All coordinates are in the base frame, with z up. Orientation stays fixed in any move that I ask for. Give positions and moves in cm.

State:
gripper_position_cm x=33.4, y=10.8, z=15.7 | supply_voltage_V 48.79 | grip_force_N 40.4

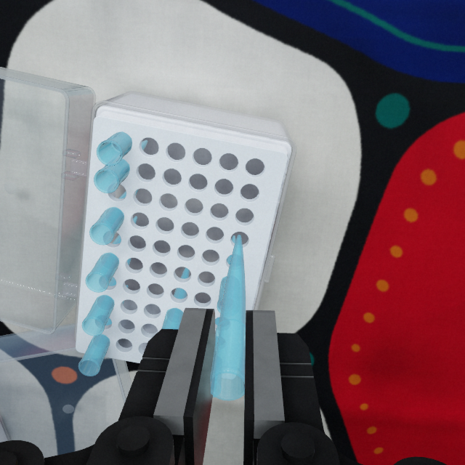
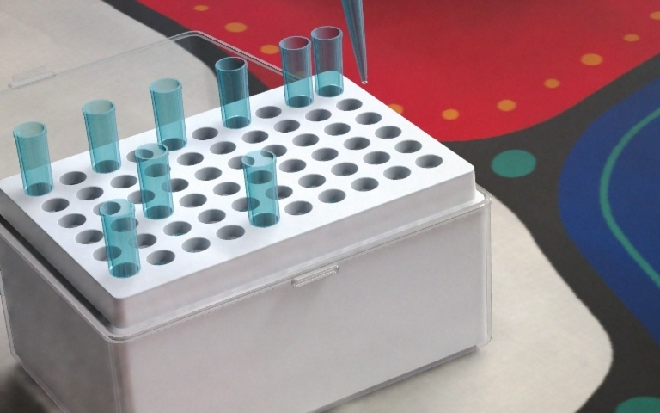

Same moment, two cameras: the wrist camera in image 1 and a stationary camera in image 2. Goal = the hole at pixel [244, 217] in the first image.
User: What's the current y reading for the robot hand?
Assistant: 10.8 cm
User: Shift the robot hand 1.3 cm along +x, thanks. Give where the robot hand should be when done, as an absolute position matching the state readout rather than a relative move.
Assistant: x=34.7, y=10.8, z=15.7
